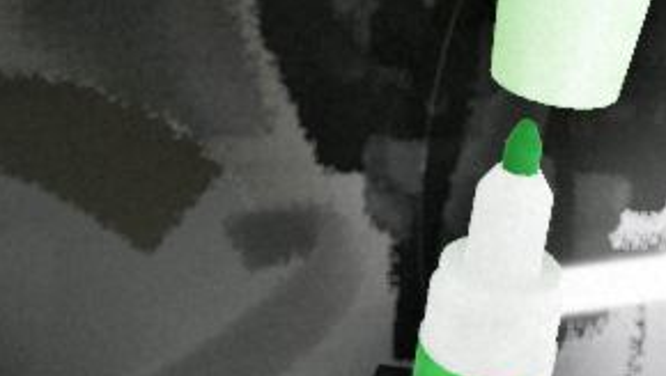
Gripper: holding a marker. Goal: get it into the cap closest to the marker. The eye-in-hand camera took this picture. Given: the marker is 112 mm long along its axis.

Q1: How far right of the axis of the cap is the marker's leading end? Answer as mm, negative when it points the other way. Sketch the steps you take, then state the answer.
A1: Leading end at (528, 121), cap at (554, 82)
Gap along the axis ≈ 3.9 mm
Pushed straight in, it lands at (534, 89)
Its miss has a component of 17.9 px left
Scale that way ≈ 8.67 px/mm
Offset = 17.9 / 8.67 = 2.1 mm
Answer: -2.1
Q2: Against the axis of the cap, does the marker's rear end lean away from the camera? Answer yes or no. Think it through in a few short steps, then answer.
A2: Leading end at (528, 121)
30 mm back along its center line: (489, 336)
If it were straight, that would be at (486, 326)
The difference has a component of 10.0 px toward the camera
At about 4.9 px/mm, that's 10.0 / 4.9 = 2.0 mm
Its rear end leans asin(2.0 / 30) = 4° that way, so its leading end points away from the camera
Answer: no
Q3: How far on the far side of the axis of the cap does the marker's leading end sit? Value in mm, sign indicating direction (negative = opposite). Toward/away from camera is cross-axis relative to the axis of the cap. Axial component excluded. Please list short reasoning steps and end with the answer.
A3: Leading end at (528, 121), cap at (554, 82)
Gap along the axis ≈ 3.9 mm
Pushed straight in, it lands at (534, 89)
Its miss has a component of 11.2 px toward the camera
Scale that way ≈ 2.9 px/mm
Offset = 11.2 / 2.9 = 3.9 mm
Answer: -3.9
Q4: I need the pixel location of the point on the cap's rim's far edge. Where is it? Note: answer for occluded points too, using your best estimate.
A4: (557, 64)
